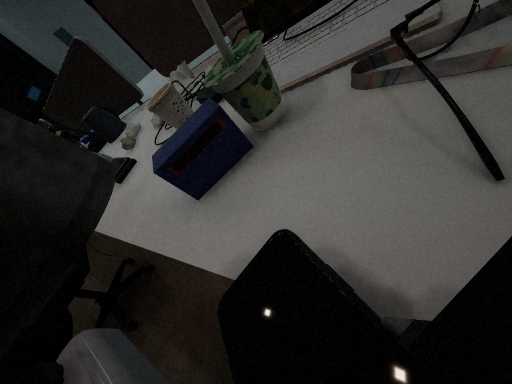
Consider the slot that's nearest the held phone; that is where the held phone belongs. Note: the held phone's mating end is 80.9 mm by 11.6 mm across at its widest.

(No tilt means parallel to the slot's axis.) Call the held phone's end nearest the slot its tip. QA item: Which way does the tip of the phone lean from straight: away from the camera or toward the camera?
The tip leans 12° away from the camera.

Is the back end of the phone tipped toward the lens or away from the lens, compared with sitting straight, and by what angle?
Toward the lens, 12°

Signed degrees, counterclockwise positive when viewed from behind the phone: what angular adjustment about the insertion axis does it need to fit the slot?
-5

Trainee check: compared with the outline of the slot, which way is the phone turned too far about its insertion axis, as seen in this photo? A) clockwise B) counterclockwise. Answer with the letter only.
B

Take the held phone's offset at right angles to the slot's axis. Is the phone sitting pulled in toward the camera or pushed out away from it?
Pushed out away from the camera, 27 mm.

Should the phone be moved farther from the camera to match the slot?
No
